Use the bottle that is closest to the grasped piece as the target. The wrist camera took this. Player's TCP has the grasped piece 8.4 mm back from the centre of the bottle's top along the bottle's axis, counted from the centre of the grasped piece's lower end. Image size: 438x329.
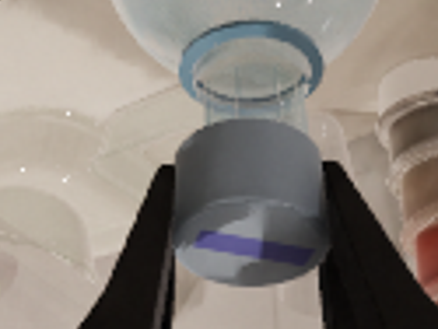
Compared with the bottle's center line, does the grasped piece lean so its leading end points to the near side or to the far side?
far side
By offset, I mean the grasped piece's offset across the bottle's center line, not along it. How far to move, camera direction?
5.6 mm away from the camera.
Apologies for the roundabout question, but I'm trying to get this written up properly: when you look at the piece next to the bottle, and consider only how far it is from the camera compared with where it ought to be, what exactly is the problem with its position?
It's too close to the camera
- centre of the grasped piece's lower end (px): (247, 167)
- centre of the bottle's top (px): (255, 145)
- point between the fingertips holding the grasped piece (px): (246, 181)
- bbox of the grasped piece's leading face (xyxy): [173, 117, 322, 210]
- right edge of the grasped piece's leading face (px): (322, 164)
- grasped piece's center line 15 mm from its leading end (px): (250, 237)
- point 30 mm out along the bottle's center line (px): (264, 292)
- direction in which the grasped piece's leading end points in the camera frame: [0.02, -0.64, 0.77]
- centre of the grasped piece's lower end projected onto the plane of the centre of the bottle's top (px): (245, 130)
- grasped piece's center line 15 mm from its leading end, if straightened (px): (251, 243)
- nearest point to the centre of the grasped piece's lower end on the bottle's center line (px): (257, 181)
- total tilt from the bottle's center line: 8°
